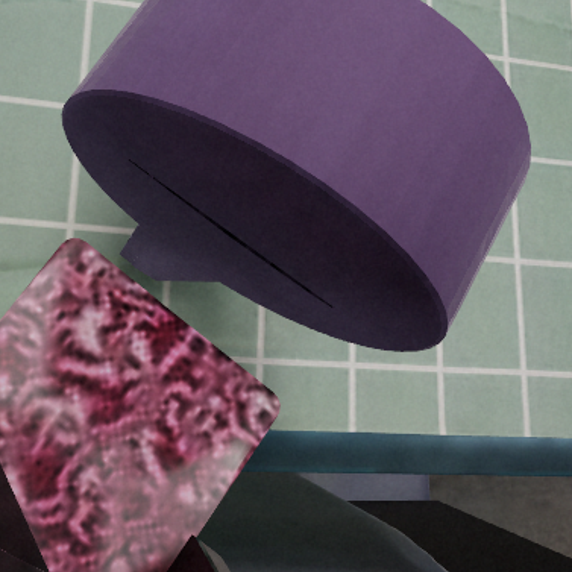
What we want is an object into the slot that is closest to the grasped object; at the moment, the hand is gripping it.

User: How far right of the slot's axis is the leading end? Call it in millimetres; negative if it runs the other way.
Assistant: +0.1
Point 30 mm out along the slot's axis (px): (156, 353)
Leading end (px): (180, 317)
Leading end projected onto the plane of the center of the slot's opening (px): (235, 230)
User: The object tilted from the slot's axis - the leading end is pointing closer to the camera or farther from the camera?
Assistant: Closer
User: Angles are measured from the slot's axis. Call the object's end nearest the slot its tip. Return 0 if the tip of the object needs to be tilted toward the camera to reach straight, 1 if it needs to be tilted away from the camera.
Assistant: 1
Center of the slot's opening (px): (231, 235)
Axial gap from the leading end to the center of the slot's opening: 21.8 mm
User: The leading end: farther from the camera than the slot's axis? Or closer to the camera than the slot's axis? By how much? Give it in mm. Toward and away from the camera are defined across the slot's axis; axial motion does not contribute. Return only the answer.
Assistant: Closer, 4.7 mm
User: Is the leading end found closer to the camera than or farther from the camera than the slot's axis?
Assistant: Closer
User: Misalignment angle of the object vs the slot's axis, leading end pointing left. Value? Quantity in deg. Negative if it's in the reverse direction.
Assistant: -4
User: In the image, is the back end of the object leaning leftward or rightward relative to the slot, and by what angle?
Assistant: Leftward, 4°
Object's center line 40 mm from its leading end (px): (55, 485)
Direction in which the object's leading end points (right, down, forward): [0.61, -0.77, 0.17]
